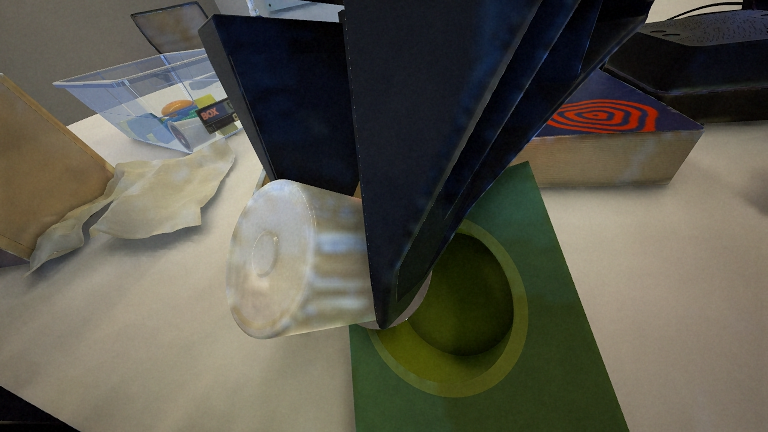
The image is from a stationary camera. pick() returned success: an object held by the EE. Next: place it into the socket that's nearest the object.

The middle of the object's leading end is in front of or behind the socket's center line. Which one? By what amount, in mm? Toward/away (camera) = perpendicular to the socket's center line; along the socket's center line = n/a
21 mm behind

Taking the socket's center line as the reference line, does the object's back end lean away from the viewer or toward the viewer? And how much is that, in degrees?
1° away

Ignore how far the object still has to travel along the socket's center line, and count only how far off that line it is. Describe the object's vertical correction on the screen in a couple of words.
Move it down

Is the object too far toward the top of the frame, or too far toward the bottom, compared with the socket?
Too far toward the top

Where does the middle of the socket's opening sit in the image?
(427, 295)

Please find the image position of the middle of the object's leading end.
(372, 259)

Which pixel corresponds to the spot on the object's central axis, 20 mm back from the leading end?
(336, 257)

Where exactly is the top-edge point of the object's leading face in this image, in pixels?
(370, 199)

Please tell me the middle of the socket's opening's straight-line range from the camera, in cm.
8.3 cm

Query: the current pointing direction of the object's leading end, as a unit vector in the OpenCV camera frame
[0.54, 0.19, 0.82]

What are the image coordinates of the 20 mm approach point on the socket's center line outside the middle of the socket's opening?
(401, 302)

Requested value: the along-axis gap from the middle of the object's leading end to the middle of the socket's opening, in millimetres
3

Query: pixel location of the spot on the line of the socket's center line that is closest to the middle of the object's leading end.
(425, 296)

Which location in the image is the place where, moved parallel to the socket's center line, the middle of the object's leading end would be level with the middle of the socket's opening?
(375, 259)

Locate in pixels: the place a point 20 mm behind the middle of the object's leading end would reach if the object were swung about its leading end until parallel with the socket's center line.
(337, 256)
